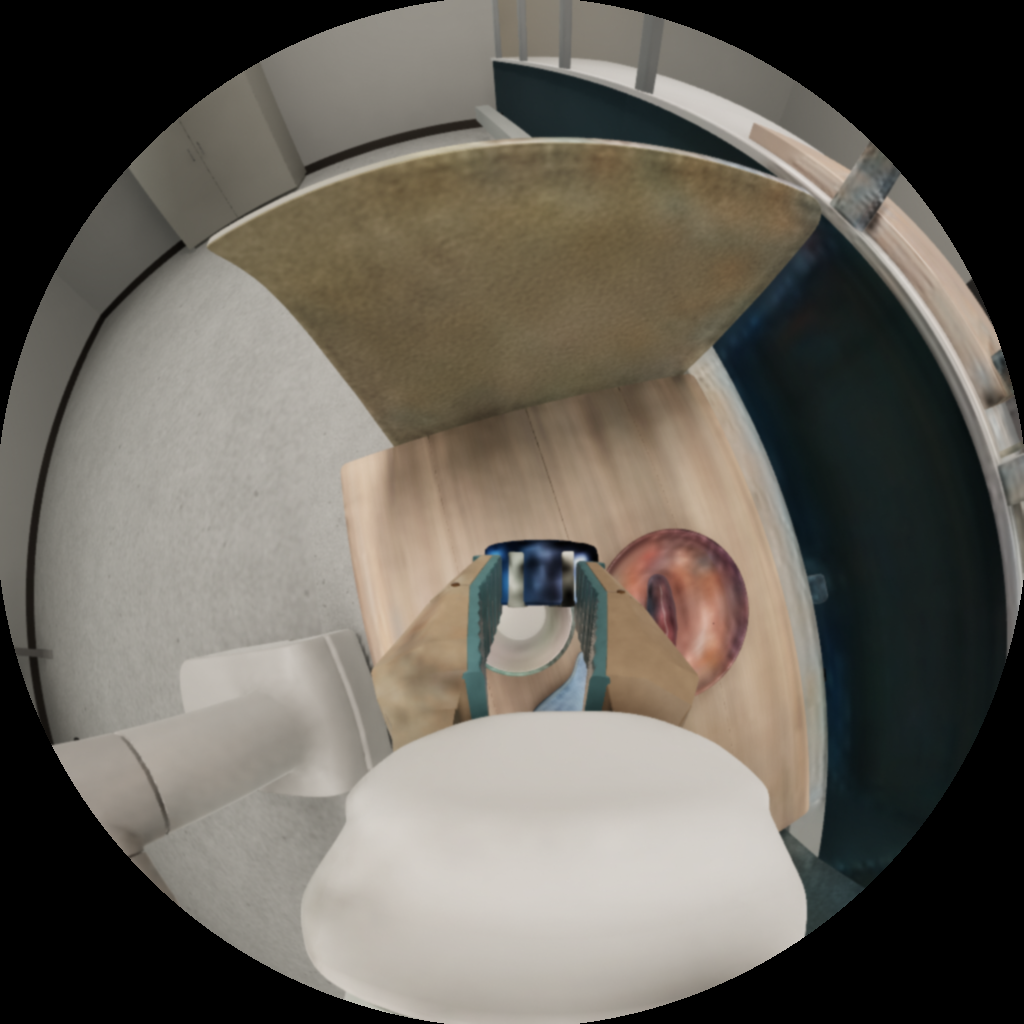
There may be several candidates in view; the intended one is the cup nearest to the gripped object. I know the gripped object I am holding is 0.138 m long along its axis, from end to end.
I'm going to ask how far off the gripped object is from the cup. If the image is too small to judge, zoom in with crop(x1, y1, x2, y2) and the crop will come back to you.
crop(440, 480, 710, 750)
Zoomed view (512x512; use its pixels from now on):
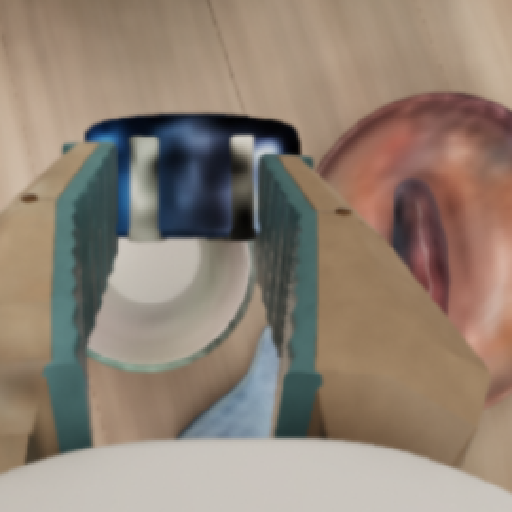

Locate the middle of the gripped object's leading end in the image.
(184, 204)

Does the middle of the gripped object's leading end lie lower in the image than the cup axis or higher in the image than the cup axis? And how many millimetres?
higher, 27.2 mm

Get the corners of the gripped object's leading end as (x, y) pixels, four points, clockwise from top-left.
(124, 169), (245, 168), (245, 239), (123, 240)

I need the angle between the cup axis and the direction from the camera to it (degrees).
3.1°

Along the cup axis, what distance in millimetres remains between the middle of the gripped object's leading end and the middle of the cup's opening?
Unclear when looking along the axis: about 0 to 29 mm. A side view would help.

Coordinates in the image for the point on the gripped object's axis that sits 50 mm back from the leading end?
(186, 197)

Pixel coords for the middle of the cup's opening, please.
(145, 263)

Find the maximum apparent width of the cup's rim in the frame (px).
211 px

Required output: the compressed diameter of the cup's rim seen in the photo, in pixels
205 px

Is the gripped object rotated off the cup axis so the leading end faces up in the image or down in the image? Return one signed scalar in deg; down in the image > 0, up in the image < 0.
0.8

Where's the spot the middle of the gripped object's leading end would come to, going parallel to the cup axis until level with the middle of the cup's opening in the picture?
(184, 205)

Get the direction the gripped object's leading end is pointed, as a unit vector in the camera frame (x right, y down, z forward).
[0.06, 0.26, 0.96]
